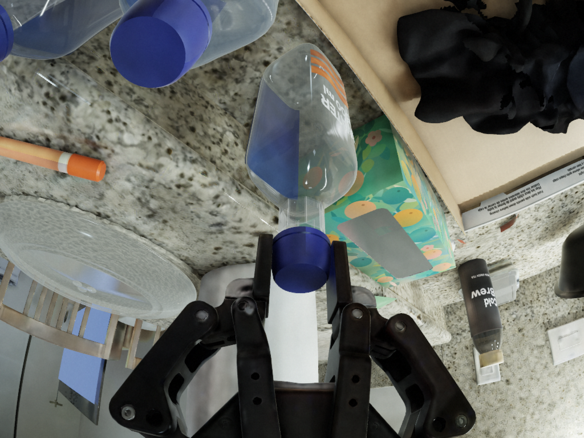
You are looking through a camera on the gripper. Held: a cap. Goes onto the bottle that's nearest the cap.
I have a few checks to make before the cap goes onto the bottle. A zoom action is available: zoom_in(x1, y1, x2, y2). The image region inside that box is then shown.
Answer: zoom_in(240, 190, 350, 300)
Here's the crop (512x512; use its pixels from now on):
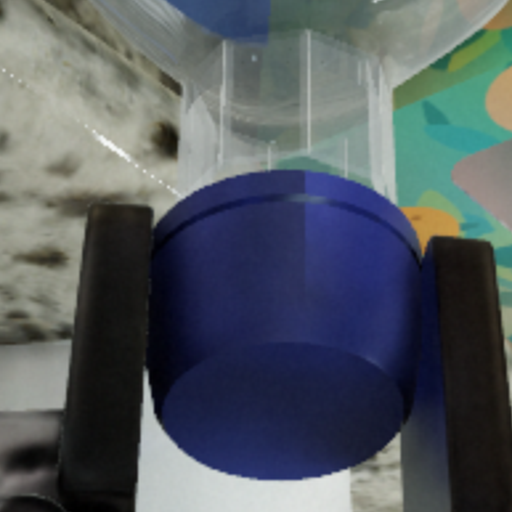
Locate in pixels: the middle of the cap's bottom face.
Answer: [282, 261]
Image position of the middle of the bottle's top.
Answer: [287, 211]
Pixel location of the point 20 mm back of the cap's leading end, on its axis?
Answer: [284, 404]
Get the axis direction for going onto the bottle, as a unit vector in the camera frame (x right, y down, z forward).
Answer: [0.02, -0.82, 0.57]
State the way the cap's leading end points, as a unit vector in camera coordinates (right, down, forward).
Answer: [0.01, -0.68, 0.73]
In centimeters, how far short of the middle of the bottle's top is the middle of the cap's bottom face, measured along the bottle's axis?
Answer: 0.7 cm
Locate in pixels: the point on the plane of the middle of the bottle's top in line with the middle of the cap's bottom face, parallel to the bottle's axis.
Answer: [282, 210]
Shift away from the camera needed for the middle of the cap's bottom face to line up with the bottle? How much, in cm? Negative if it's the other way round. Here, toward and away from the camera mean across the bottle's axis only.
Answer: 0.0
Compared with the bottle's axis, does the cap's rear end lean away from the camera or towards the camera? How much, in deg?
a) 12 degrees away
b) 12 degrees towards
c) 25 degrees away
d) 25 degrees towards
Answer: b
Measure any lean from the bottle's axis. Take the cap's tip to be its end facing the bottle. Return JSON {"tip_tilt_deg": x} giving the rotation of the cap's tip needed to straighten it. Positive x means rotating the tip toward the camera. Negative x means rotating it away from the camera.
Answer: {"tip_tilt_deg": 12}
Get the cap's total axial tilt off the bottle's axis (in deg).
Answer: 12 degrees
